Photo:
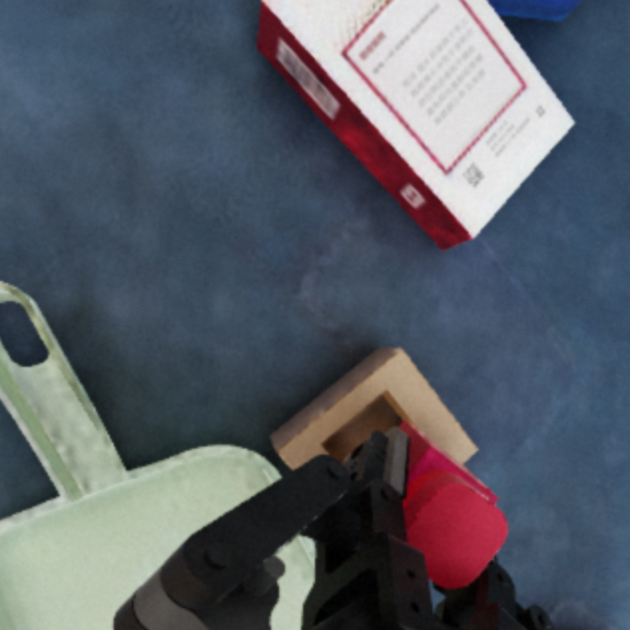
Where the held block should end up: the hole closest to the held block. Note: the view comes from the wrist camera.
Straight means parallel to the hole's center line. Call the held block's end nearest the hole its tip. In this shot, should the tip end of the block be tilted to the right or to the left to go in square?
It should be tilted to the left.
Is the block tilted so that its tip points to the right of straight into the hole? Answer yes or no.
yes
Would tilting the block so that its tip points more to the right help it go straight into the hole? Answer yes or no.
no
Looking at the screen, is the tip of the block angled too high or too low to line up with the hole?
Too high
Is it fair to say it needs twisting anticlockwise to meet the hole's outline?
No
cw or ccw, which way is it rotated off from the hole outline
ccw
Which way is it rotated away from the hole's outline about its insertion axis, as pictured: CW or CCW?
CCW
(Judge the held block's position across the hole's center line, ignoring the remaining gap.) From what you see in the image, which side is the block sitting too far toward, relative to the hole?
The right
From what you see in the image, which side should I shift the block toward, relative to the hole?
The left
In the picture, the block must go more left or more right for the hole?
More left
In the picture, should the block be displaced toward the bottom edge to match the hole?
No
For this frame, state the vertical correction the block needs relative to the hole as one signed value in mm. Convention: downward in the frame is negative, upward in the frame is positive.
+10.5 mm
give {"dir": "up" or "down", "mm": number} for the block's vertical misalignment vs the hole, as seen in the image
{"dir": "down", "mm": 10.5}
